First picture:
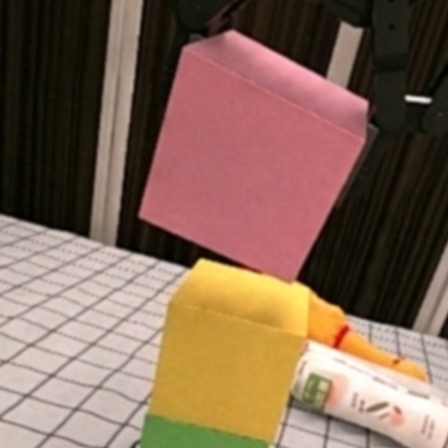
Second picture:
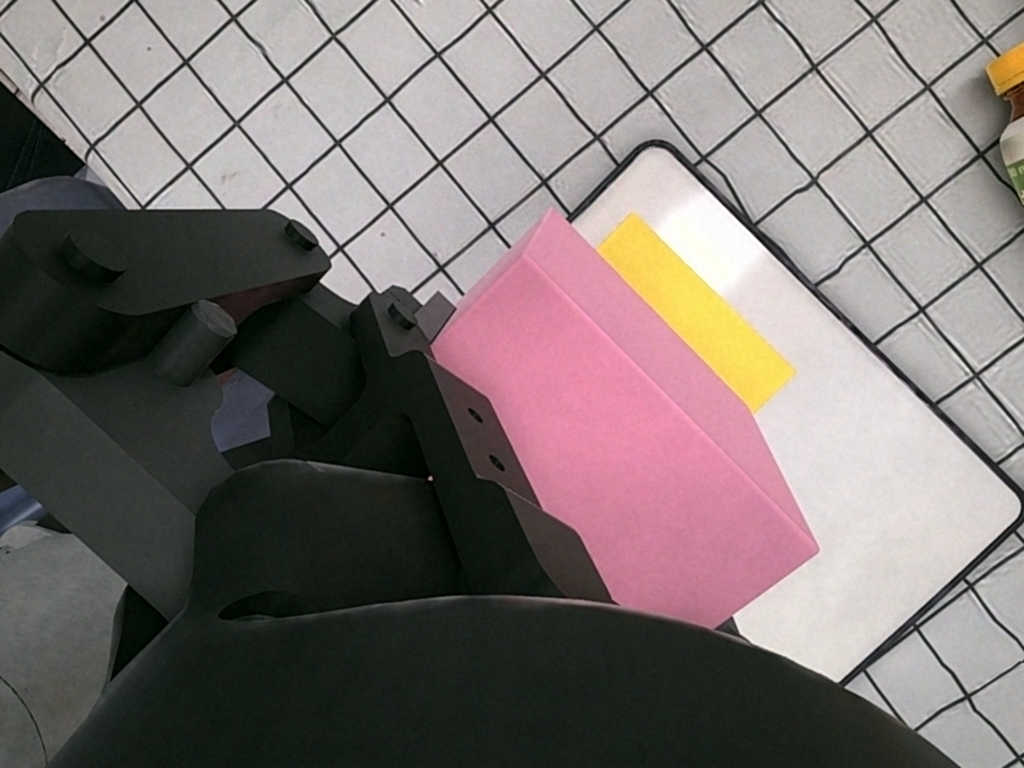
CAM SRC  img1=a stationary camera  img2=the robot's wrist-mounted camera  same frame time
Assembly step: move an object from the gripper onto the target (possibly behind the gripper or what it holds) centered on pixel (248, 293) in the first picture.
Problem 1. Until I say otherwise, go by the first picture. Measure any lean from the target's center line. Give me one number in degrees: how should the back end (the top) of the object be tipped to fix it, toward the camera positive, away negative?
-13°

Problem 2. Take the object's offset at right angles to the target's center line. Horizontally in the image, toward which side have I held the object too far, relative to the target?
The left.

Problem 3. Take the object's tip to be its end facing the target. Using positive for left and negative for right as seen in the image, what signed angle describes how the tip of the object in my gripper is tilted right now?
8°

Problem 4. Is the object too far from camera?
No
